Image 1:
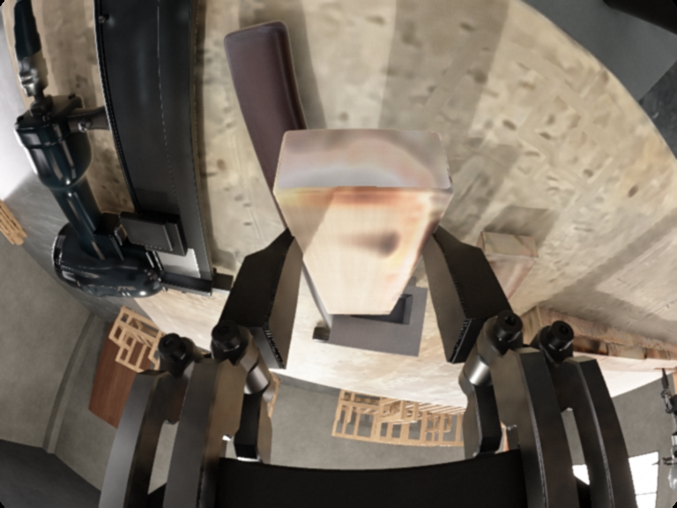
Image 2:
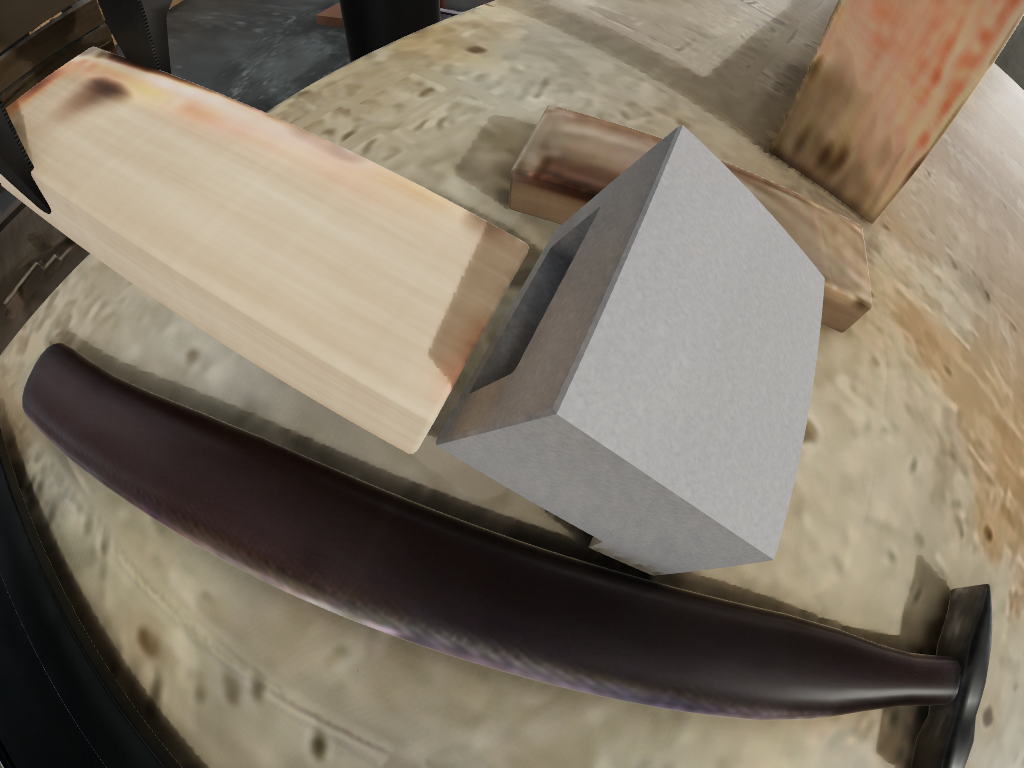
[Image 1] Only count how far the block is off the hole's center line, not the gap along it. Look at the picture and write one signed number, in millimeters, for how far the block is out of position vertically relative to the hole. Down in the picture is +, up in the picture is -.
-4.8 mm
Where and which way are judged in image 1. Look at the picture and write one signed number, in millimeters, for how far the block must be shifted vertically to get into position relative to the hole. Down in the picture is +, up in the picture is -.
+4.8 mm
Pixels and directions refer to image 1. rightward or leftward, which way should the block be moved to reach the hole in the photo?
rightward
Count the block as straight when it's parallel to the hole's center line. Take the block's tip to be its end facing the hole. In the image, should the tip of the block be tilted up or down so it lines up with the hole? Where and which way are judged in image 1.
up
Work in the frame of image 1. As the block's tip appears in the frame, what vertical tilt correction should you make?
Tip tilted up
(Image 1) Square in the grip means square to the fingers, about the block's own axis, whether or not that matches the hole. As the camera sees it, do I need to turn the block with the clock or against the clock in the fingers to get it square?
against
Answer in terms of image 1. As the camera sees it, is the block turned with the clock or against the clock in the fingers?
with
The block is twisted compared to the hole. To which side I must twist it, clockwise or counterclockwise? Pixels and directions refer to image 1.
Clockwise
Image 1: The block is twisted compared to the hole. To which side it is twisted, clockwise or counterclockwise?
Counterclockwise
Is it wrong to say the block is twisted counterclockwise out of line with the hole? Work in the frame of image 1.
No
